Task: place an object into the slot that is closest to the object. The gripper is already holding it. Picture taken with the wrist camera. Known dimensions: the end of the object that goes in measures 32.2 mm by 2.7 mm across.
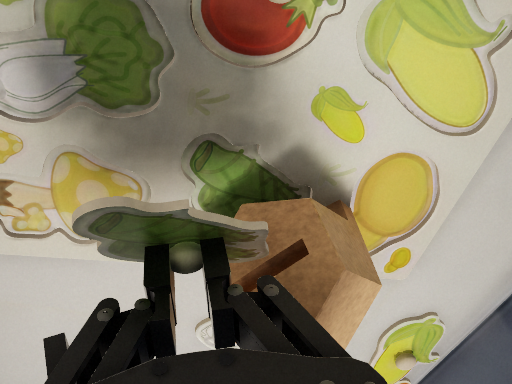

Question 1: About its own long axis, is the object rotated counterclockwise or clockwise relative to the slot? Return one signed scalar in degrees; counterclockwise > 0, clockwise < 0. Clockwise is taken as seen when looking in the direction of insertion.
-15.5
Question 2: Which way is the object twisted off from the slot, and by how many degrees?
Clockwise, 15.5°
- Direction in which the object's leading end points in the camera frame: [0.56, 0.23, 0.79]
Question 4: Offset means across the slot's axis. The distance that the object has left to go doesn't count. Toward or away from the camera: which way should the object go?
Away from the camera
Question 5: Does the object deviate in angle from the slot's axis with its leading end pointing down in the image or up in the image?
Up
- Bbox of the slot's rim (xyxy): [229, 237, 309, 301]
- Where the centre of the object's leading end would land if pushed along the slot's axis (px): [275, 261]
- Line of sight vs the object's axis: 35.1 degrees
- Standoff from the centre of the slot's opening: 11.4 mm
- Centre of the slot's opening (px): [267, 270]
